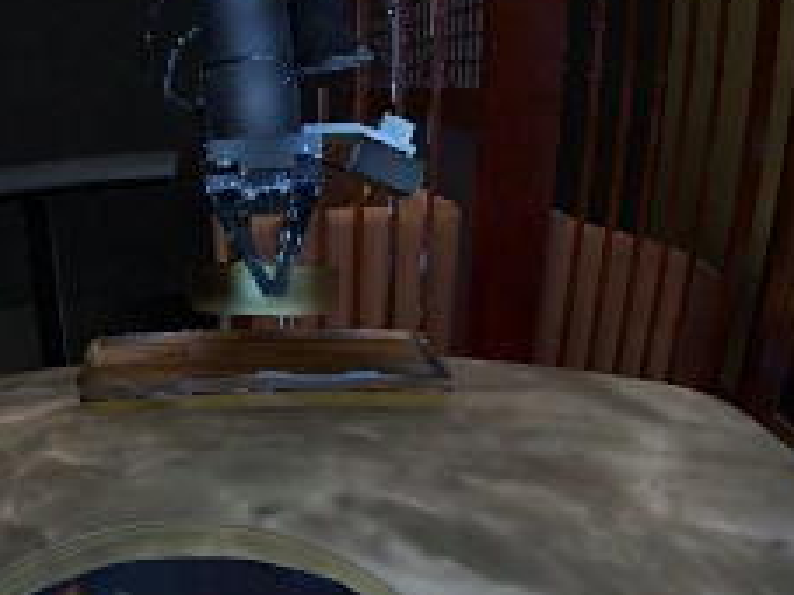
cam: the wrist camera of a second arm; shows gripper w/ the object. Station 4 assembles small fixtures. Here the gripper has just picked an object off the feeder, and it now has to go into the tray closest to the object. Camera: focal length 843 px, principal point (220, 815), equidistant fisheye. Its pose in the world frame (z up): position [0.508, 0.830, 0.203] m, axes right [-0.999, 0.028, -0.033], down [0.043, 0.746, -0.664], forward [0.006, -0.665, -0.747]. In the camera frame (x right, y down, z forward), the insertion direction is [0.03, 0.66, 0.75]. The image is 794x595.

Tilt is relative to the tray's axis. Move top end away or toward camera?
toward
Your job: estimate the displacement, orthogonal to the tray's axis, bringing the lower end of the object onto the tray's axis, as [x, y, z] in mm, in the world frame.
[2.6, 3.8, 0.0]
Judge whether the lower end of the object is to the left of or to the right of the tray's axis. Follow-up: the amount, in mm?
Hard to tell from this view: somewhere between 5.0 mm left and 6.0 mm right. I'd look again from closer, or from another side.
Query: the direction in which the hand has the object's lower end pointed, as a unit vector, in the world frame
[0.03, 0.17, -0.99]
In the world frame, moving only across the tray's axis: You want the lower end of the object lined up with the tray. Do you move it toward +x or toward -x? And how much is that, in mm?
Can't tell exactly from this view: somewhere between 5.0 mm -x and 6.0 mm +x. A closer look or another angle would help.
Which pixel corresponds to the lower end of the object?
(264, 310)
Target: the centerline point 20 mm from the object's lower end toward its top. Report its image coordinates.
(264, 282)
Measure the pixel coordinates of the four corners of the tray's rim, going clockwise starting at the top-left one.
(96, 339), (413, 331), (450, 376), (80, 383)
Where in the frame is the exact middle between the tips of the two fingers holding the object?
(272, 292)
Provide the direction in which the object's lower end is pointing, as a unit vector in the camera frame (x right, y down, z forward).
[0.01, 0.78, 0.62]
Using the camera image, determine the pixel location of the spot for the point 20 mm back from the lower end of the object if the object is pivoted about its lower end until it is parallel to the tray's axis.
(264, 283)
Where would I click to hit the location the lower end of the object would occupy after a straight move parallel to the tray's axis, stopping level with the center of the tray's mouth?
(265, 348)
